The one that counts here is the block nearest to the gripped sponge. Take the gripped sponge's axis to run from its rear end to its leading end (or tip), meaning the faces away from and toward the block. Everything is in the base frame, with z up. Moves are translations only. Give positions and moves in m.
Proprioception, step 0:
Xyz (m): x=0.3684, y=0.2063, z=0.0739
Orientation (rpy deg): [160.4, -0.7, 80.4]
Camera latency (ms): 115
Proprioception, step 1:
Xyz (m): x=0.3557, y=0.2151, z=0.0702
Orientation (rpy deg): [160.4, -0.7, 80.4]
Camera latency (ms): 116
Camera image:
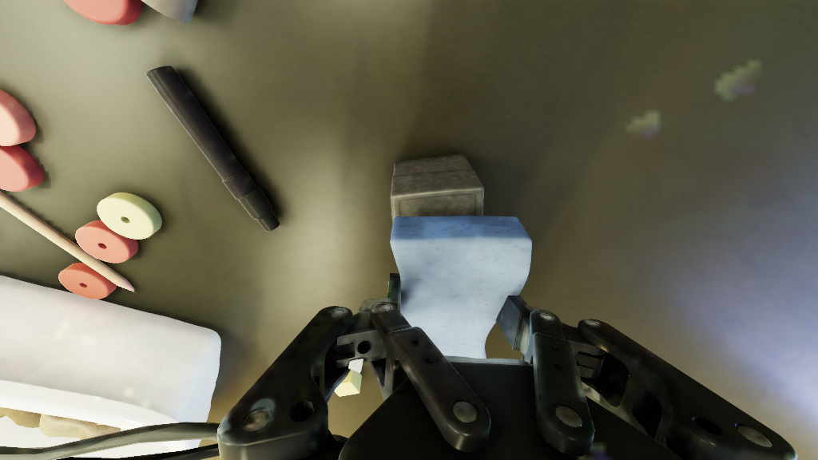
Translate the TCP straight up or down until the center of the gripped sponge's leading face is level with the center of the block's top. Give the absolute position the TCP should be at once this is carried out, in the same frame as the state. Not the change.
x=0.3557, y=0.2151, z=0.0630
